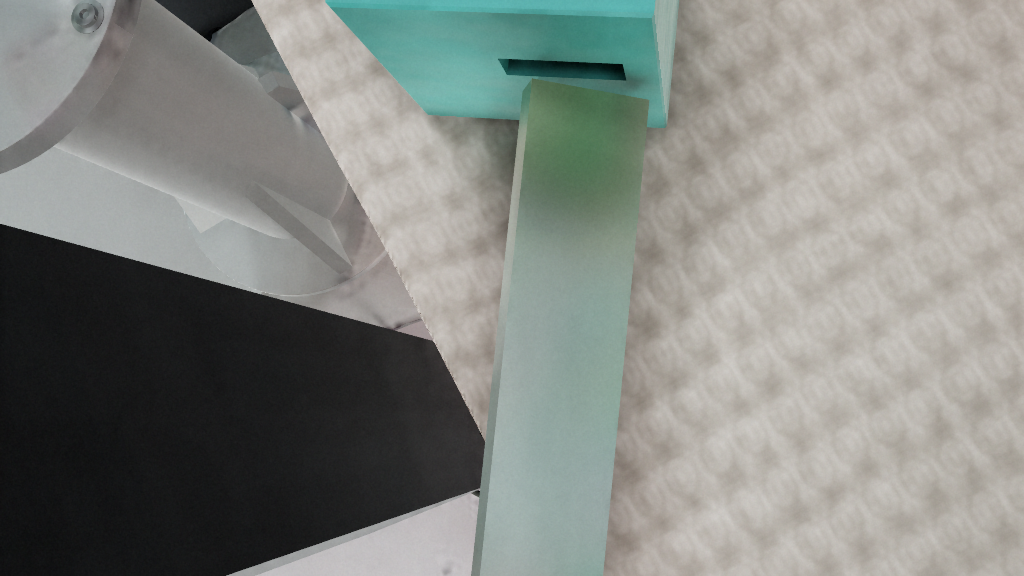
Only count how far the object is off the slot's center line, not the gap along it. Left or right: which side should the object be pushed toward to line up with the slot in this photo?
left

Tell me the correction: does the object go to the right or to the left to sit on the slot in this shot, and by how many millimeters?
To the left, 4.5 millimeters

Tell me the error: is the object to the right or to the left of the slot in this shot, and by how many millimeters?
To the right, 4.5 millimeters
